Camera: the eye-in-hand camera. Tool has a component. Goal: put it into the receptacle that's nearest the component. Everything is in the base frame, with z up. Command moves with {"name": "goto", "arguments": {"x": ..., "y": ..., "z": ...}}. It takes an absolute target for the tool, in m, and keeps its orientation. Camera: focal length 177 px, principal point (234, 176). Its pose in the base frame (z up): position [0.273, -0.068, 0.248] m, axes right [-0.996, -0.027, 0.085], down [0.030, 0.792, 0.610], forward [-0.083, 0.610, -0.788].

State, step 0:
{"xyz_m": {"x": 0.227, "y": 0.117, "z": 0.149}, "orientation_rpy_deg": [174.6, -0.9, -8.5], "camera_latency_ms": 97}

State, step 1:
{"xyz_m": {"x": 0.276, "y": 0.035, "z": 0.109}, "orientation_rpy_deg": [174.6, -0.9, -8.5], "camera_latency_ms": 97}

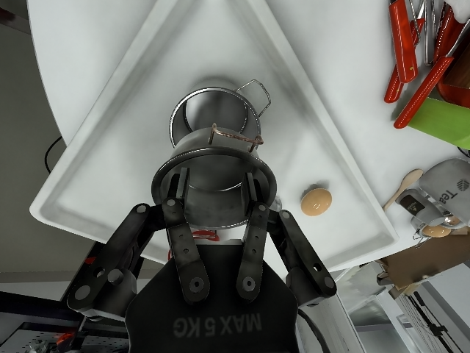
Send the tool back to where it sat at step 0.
{"name": "goto", "arguments": {"x": 0.227, "y": 0.117, "z": 0.149}}

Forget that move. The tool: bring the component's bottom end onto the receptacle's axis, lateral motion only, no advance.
{"name": "goto", "arguments": {"x": 0.275, "y": 0.017, "z": 0.109}}

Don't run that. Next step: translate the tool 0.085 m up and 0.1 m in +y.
{"name": "goto", "arguments": {"x": 0.276, "y": 0.135, "z": 0.194}}
